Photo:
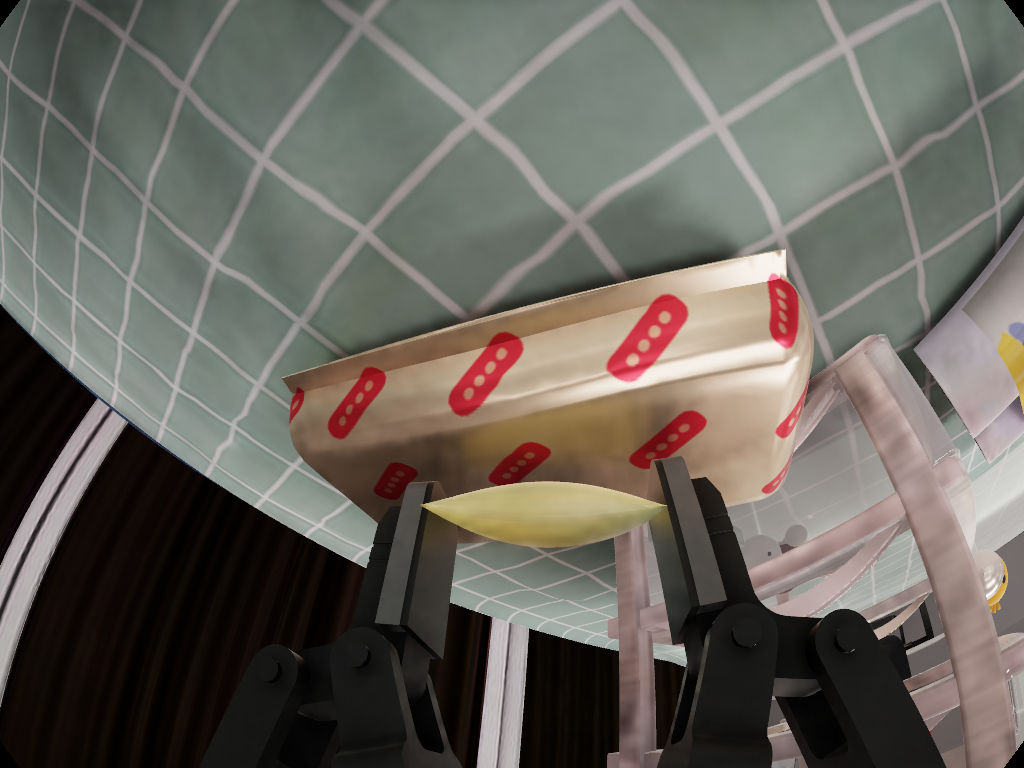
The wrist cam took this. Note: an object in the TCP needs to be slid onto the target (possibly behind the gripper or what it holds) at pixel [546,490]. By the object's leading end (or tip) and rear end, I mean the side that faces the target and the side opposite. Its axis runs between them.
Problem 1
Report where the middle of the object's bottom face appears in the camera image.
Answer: (548, 483)
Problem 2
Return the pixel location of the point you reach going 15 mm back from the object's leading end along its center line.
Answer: (547, 547)
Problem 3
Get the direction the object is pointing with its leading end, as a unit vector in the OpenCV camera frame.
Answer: [0.04, -0.93, 0.37]
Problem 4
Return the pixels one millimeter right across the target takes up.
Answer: 3.6
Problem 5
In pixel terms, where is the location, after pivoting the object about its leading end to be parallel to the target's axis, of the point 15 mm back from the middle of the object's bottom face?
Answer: (546, 541)
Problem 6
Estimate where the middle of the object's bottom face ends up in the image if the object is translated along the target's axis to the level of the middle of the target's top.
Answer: (549, 449)
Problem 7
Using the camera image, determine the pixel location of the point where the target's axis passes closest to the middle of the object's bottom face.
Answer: (546, 521)
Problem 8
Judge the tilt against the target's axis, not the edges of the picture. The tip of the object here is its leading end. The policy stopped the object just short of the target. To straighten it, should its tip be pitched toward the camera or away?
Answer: Its tip should be pitched away from the camera.
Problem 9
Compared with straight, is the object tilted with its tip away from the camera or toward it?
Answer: It's tilted with its tip toward the camera.
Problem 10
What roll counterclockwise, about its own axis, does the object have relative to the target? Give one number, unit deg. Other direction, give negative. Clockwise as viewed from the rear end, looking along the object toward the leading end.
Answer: -9
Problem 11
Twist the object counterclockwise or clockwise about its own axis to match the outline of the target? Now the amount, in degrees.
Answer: counterclockwise, 9°
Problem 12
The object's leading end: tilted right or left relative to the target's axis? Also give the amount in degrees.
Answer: 0°
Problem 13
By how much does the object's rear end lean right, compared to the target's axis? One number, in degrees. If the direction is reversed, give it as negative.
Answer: 0
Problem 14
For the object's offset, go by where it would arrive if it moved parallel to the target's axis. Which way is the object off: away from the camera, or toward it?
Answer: toward
